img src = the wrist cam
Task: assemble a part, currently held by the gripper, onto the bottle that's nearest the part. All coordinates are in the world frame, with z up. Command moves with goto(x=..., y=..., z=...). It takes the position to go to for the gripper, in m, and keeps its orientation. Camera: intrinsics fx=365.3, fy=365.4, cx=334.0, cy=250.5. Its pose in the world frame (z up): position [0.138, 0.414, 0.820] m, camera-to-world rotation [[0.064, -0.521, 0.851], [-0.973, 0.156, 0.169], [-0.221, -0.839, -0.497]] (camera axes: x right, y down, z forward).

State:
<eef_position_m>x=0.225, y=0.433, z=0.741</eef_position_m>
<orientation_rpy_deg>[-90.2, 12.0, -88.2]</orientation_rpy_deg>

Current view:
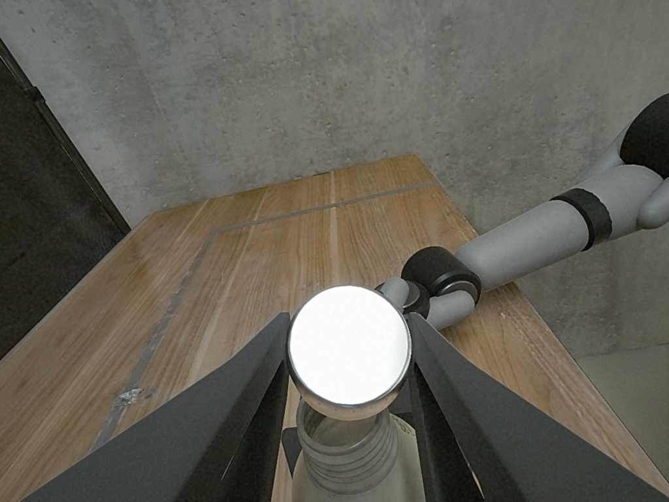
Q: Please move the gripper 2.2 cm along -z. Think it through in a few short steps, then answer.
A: Now at x=0.225, y=0.433, z=0.741
Move by x=0.000, y=0.000, z=-0.022
x: 0.225 + 0.000 = 0.225
y: 0.433 + 0.000 = 0.433
z: 0.741 - 0.022 = 0.719
Final answer: goto(x=0.225, y=0.433, z=0.719)
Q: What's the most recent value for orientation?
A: [-90.2, 12.0, -88.2]
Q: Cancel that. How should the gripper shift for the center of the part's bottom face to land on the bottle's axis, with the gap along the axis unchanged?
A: goto(x=0.225, y=0.442, z=0.741)
